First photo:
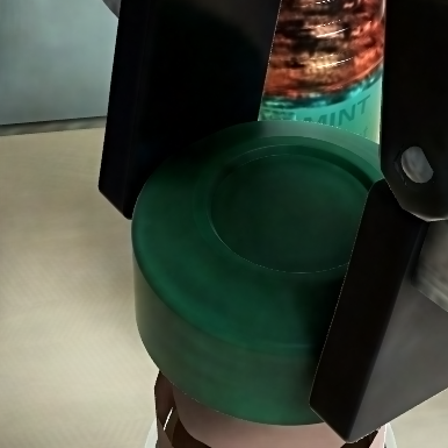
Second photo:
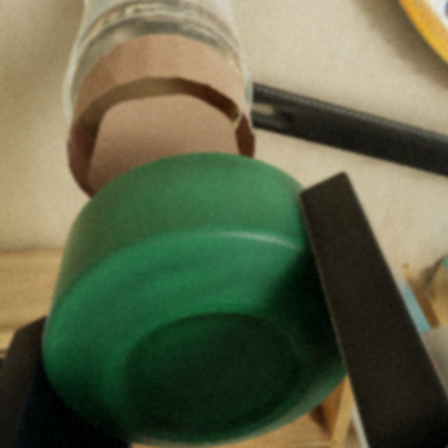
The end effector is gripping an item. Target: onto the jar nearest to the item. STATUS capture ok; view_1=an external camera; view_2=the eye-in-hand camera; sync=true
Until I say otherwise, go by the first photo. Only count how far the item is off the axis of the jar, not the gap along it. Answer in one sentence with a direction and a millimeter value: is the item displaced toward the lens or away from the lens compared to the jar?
It is displaced 5 mm toward the lens.
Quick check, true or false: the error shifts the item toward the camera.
True
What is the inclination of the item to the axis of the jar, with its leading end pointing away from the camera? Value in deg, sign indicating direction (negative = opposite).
-0.4
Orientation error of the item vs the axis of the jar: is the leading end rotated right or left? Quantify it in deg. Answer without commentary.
Left, 3.6 deg
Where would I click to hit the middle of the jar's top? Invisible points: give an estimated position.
[272, 385]
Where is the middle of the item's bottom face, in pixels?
[283, 305]
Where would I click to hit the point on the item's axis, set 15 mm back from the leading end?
[292, 229]
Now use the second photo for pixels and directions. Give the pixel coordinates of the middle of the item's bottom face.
[199, 258]
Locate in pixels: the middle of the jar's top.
[164, 160]
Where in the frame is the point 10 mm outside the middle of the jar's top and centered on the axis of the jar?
[165, 197]
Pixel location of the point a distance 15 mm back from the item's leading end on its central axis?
[207, 346]
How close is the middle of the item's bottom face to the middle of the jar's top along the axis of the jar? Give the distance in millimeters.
24 mm
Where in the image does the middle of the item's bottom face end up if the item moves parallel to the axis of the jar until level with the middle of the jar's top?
[190, 156]
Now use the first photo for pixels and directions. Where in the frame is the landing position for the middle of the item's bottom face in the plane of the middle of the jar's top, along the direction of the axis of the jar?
[281, 411]
